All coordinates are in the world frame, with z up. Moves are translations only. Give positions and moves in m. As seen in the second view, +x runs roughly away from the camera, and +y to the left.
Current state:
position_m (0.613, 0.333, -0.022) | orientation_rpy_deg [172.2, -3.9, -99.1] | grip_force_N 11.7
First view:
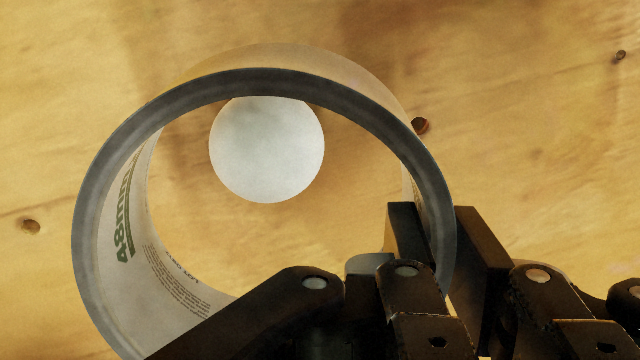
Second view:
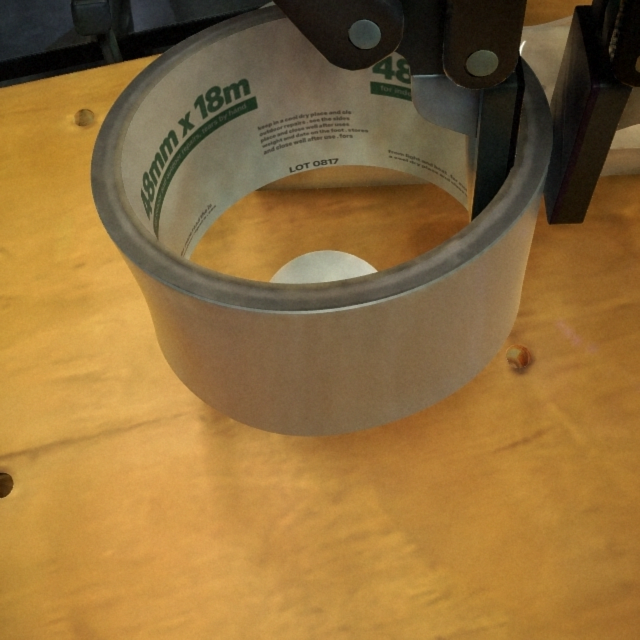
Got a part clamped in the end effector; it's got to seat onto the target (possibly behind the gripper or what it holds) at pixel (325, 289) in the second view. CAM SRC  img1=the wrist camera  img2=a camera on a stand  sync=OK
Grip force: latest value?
11.7 N

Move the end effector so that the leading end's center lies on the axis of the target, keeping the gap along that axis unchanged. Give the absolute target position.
(0.614, 0.335, -0.022)
